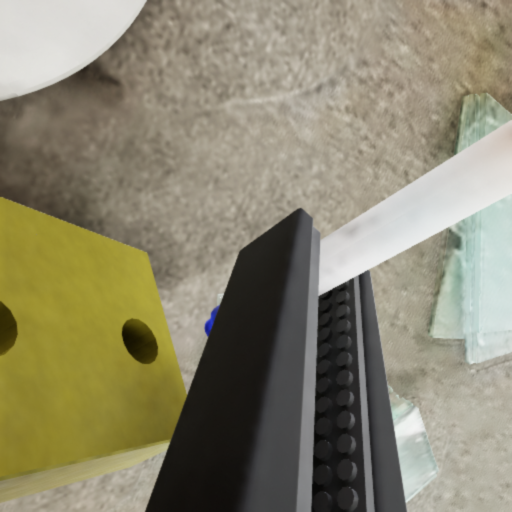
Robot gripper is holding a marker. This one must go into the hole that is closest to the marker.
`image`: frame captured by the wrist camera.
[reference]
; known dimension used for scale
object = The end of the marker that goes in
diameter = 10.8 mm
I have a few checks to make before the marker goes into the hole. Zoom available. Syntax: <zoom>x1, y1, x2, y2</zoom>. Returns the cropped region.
<zoom>70, 250, 260, 440</zoom>
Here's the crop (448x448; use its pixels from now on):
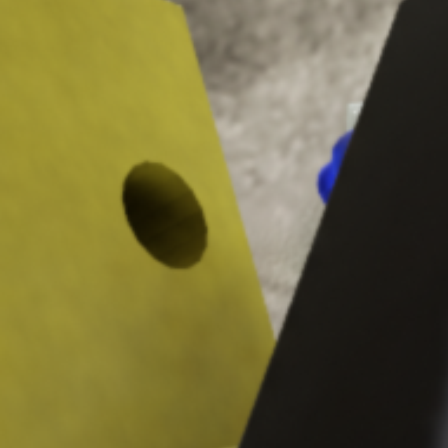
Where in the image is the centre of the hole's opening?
[166, 214]
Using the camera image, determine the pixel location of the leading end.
[338, 188]
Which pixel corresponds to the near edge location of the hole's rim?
[131, 231]
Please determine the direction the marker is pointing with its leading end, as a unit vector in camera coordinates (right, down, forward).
[-0.68, 0.47, 0.56]
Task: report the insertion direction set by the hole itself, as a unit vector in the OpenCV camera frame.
[-0.82, 0.49, 0.29]
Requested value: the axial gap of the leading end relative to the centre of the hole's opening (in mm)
19.6
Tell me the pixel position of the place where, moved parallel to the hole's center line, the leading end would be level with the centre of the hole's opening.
[216, 256]
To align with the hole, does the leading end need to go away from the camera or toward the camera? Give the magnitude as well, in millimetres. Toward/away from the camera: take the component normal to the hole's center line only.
4.9 mm toward
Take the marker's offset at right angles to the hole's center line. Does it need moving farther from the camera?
No.
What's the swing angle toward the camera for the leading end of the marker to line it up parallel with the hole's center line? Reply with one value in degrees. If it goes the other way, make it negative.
18
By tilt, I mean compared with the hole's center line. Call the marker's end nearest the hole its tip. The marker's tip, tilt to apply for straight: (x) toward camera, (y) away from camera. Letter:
x
